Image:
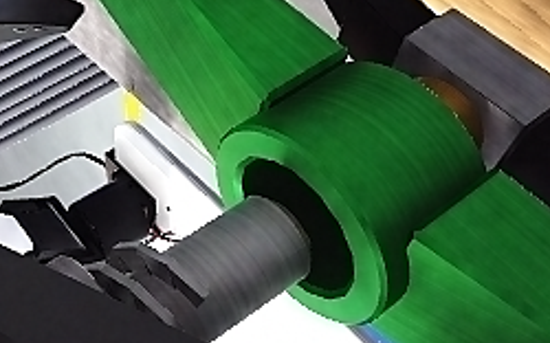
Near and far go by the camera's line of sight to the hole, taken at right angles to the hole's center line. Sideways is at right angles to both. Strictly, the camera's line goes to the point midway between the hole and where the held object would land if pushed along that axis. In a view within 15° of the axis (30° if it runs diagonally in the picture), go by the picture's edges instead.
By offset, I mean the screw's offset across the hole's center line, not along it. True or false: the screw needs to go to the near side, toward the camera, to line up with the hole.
False
